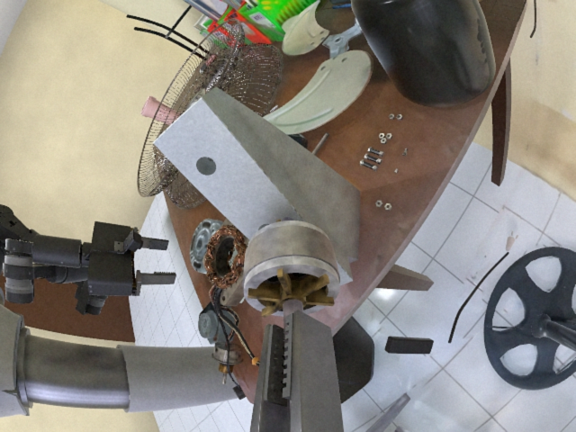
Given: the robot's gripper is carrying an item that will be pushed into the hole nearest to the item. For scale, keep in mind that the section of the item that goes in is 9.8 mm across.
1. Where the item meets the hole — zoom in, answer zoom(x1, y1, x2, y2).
zoom(220, 170, 330, 280)
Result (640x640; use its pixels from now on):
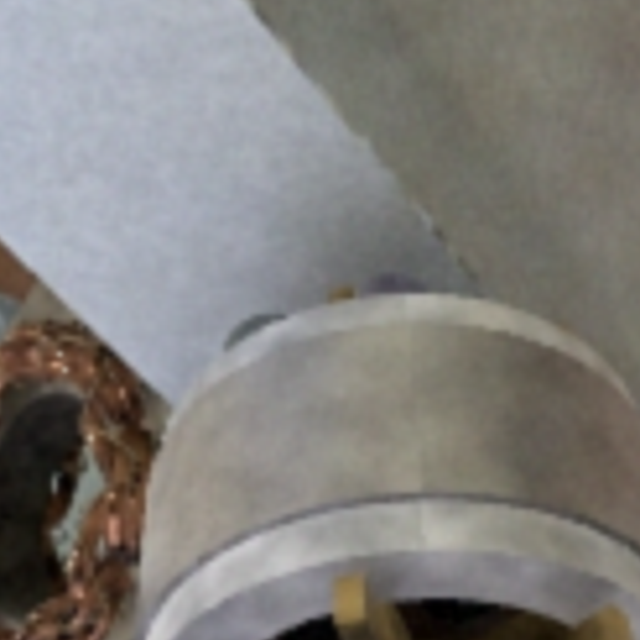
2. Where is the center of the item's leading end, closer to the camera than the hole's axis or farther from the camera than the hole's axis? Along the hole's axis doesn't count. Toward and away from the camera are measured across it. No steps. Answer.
Closer
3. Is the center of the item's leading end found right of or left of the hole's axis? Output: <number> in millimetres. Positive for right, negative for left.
13.7
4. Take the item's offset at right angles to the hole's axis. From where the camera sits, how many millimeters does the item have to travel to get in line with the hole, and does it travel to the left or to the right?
13.7 mm, to the left
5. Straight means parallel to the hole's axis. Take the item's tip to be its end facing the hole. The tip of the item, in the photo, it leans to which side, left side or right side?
left
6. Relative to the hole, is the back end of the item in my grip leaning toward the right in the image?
Yes
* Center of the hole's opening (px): [276, 353]
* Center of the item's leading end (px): [392, 306]
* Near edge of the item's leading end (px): [394, 273]
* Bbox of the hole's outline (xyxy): [223, 312, 329, 391]
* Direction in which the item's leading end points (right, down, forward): [-0.04, -0.64, 0.77]
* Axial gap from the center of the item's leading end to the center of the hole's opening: 2.5 mm
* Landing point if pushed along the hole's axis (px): [392, 292]
